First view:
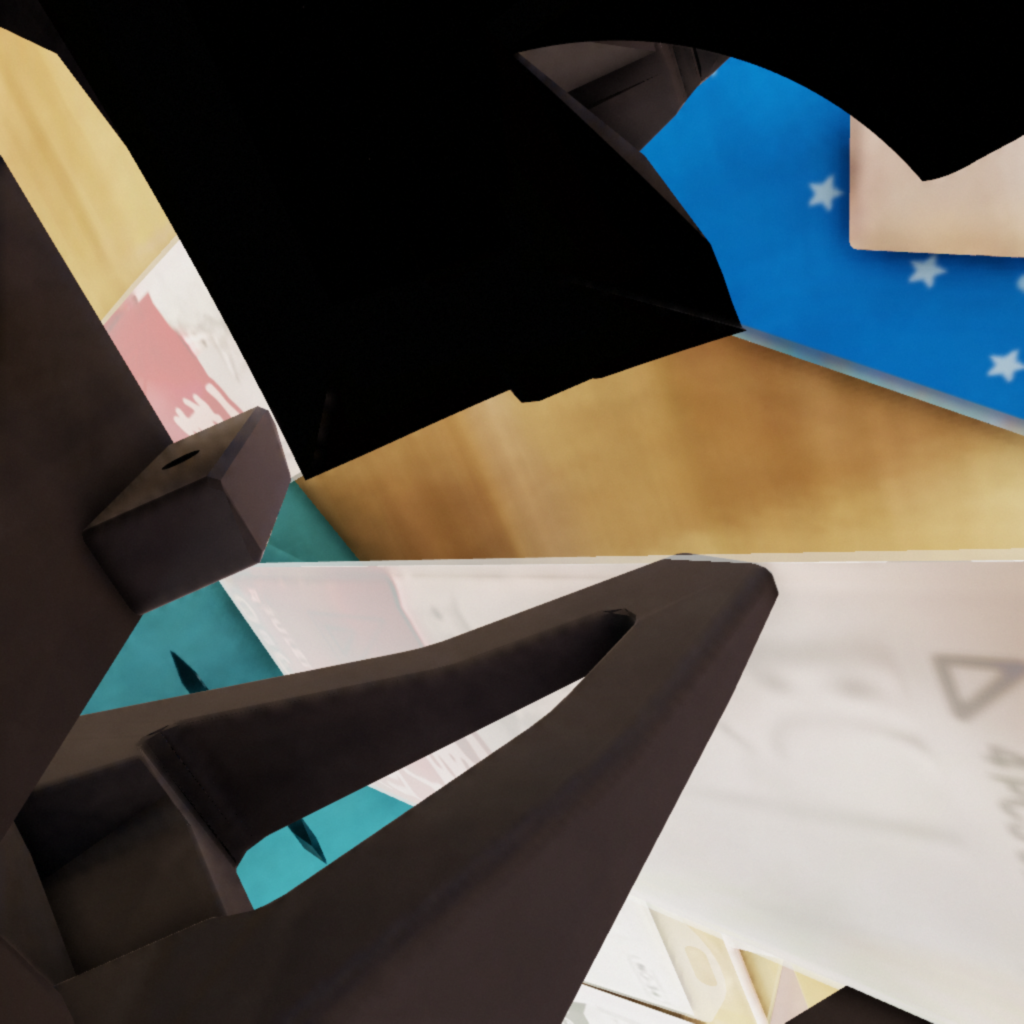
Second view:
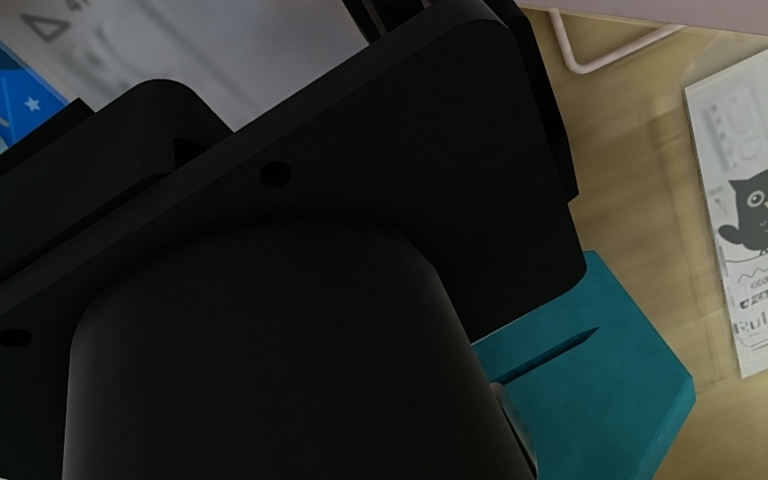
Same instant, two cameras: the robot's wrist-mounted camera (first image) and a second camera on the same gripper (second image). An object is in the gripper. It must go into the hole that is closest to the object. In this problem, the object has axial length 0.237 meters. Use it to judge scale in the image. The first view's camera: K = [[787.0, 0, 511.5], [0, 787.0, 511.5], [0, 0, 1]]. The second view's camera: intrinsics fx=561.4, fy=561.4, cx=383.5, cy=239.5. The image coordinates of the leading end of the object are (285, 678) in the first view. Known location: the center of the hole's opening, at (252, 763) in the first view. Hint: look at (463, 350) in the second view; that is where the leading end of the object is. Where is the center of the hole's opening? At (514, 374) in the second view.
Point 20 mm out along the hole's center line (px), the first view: (269, 784)
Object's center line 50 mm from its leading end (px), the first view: (363, 698)
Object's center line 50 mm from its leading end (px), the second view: (413, 293)
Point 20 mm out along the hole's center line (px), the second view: (500, 357)
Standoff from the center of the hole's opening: 1.4 mm
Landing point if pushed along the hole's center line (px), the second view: (464, 351)
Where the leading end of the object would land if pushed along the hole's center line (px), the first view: (284, 677)
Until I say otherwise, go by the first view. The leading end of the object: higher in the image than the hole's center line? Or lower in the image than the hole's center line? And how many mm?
Higher, 24.6 mm
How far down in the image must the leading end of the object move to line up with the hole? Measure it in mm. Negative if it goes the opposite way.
24.6
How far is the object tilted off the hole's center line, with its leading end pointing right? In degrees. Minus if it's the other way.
-7
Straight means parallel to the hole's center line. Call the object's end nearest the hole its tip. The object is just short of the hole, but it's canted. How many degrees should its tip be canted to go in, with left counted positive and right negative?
-7°
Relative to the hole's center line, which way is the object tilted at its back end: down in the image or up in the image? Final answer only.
Up
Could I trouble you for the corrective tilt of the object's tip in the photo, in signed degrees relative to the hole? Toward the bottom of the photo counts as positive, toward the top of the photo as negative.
-5°
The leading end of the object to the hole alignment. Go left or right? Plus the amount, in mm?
Left, 9.7 mm
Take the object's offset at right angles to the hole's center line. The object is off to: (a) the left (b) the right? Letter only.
b
